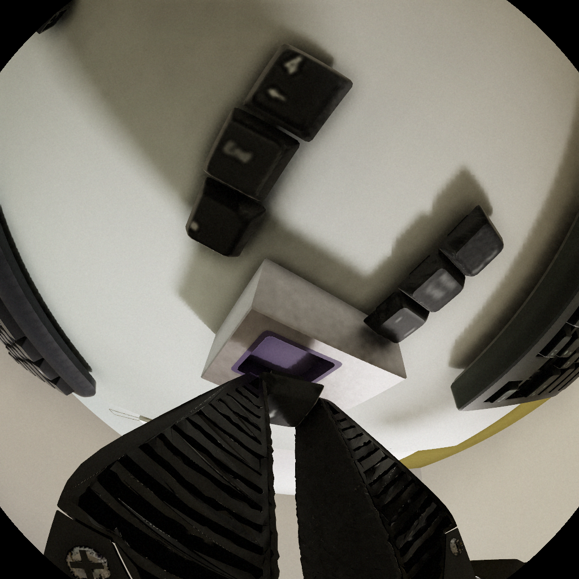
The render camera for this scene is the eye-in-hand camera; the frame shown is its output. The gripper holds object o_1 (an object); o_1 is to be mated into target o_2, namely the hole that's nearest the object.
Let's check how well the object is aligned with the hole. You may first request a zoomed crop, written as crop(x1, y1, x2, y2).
crop(190, 300, 390, 500)
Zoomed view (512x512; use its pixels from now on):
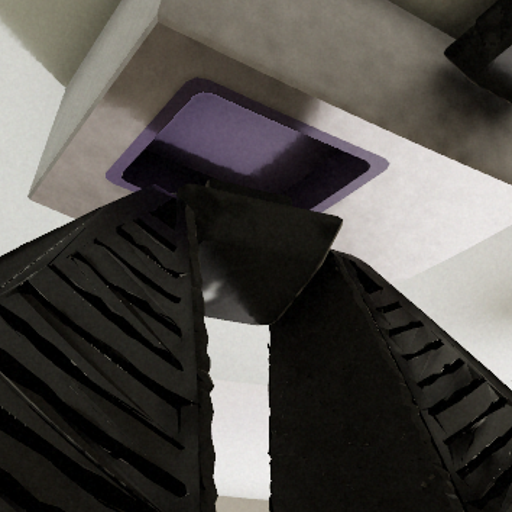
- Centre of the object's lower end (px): (236, 215)
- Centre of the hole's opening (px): (239, 174)
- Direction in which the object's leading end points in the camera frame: [-0.04, -0.46, 0.89]
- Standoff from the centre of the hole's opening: 6.8 mm
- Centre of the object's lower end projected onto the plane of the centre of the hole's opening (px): (241, 167)
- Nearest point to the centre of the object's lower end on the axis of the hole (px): (234, 222)
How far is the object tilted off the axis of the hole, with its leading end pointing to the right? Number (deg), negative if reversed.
-6
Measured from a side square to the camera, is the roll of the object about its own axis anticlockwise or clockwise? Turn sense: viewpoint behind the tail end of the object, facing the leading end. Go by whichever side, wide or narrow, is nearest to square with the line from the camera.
Clockwise
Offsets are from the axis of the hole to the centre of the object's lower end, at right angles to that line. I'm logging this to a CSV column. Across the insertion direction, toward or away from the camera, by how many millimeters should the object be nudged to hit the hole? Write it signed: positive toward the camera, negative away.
-1.7
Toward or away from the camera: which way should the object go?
Away from the camera
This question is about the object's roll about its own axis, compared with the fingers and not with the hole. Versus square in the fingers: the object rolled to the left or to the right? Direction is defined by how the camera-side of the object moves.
Left
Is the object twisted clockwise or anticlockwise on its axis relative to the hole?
Anticlockwise
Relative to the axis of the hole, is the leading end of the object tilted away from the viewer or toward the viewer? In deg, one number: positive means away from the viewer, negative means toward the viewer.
12
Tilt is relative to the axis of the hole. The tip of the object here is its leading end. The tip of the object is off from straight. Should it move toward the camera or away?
toward
